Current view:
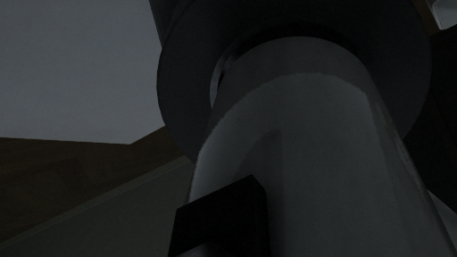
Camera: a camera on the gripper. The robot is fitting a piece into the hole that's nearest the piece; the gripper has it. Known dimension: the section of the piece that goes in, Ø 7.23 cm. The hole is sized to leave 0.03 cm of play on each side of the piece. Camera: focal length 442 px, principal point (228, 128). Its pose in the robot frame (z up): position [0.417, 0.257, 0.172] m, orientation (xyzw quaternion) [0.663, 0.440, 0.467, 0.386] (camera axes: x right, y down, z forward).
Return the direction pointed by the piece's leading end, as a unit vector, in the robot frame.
[0.64, 0.18, -0.75]
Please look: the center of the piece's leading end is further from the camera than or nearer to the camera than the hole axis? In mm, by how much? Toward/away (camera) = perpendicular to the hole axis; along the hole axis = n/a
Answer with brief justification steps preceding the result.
Leading end at (294, 108), hole at (292, 94)
Gap along the axis ≈ 18.3 mm
Pushed straight in, it lands at (289, 88)
Its miss has a component of 7.2 px nearer to the camera
Scale that way ≈ 1.8 px/mm
Offset = 7.2 / 1.8 = 4.0 mm
So: 4.0 mm nearer
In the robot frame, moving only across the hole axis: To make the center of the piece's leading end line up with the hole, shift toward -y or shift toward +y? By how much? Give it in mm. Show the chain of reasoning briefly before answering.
Move to the right ≈ 0.6 mm, along [-0.03, 1.00, 0.09]
Move further from the camera ≈ 4.0 mm, along [0.74, -0.04, 0.67]
y: 0.6 × 1.0 + 4.0 × -0.04 = 0.4 mm
So: 0.4 mm +y
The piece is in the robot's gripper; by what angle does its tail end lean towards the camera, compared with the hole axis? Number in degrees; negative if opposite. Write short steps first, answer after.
If it were straight, the piece would be seen about 33° from end-on
It's seen about 35° from end-on
Its tail end leans 35 - 33 = 2° further from the camera, so its leading end points nearer to the camera
So: -2
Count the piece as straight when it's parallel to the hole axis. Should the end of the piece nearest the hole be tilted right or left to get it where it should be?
left
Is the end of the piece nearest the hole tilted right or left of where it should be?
right
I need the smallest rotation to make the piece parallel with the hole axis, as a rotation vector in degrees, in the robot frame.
[-4, -2, -4]
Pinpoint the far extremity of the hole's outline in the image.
(306, 152)
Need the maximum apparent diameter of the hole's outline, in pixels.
153
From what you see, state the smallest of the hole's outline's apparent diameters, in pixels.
130
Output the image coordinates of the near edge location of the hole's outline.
(275, 25)
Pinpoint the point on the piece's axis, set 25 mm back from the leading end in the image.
(297, 143)
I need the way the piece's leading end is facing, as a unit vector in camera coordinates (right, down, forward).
[0.08, -0.61, 0.79]
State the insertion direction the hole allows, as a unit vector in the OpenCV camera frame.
[0.00, -0.56, 0.83]
